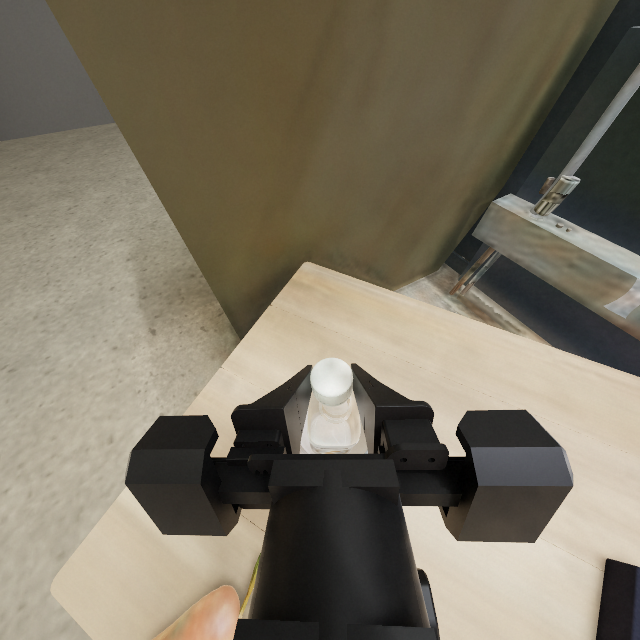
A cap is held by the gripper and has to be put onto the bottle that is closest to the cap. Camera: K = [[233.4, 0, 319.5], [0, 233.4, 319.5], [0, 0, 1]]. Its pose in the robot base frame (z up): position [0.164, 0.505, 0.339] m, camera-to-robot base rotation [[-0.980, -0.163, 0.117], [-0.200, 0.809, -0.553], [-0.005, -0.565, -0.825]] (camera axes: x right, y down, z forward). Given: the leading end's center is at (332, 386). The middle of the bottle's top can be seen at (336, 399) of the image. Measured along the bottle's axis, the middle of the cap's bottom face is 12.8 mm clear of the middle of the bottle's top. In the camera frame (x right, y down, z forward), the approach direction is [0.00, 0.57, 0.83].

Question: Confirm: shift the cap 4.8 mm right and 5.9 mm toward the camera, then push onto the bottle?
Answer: No. Swing the cap's top 6° right and 5° toward the camera, pivoting on its leading end. Then make that move, and slide it straight on.
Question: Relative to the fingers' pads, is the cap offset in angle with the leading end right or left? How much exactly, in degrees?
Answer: 0°
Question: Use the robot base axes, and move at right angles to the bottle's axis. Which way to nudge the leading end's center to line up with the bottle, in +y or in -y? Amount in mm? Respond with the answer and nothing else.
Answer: 5.8 mm +y
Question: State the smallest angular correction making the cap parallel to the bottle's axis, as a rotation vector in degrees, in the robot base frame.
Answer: [-4, -6, 0]
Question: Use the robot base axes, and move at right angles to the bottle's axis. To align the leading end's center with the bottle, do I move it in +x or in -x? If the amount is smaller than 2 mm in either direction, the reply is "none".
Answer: -x
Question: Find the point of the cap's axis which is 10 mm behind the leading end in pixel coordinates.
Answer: (331, 381)
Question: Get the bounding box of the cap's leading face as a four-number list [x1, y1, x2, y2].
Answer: [312, 368, 352, 406]
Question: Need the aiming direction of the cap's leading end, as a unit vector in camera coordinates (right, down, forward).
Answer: [0.08, 0.64, 0.76]
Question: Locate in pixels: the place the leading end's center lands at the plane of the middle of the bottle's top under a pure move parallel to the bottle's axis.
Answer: (331, 391)
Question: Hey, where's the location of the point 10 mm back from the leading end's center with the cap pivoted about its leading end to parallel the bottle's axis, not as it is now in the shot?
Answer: (332, 382)
